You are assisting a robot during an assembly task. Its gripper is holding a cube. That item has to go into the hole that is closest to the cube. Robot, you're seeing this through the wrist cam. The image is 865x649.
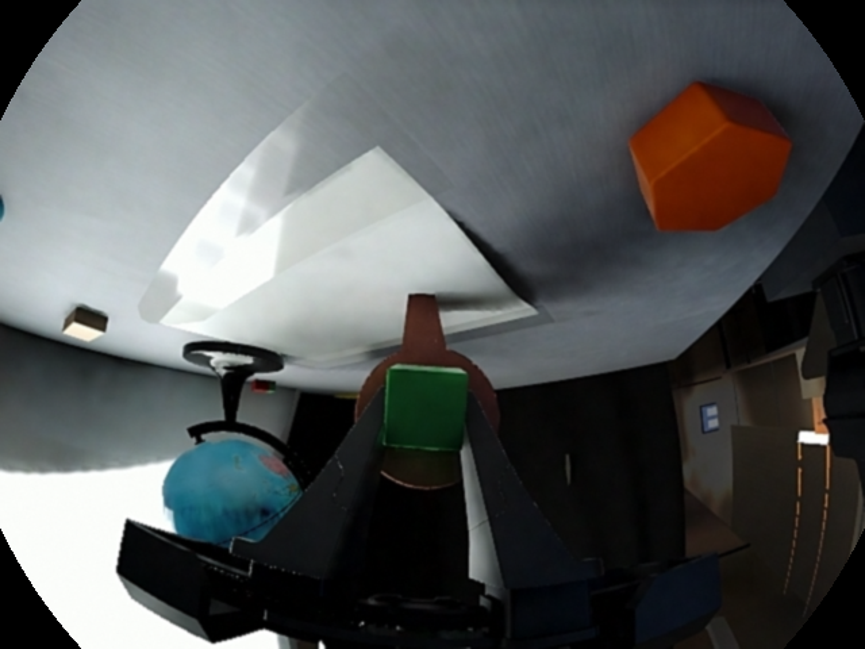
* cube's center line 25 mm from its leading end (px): (425, 409)
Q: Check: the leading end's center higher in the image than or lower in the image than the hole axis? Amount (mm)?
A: higher, 7.3 mm
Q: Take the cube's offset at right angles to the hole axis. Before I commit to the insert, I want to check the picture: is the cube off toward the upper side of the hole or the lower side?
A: It's off toward the upper side in the picture.
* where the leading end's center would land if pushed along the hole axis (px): (426, 400)
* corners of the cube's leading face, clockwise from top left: (396, 364), (461, 368), (456, 431), (392, 427)
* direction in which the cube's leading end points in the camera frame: [0.00, 0.07, 1.00]
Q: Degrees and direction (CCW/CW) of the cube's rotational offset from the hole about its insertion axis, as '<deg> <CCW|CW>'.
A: 7 CW
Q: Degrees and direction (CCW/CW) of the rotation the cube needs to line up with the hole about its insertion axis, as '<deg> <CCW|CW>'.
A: 7 CCW
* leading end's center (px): (426, 398)
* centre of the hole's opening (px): (427, 416)
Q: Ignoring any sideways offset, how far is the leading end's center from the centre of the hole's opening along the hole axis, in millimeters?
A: Hard to tell from nearly end-on: about 0 to 12 mm. A look from the side would help.
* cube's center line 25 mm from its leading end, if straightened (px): (426, 392)
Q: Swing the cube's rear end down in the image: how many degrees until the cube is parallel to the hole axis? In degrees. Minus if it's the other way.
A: -13
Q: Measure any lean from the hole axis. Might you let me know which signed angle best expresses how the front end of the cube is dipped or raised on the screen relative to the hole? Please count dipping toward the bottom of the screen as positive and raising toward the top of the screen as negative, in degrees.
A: -13°
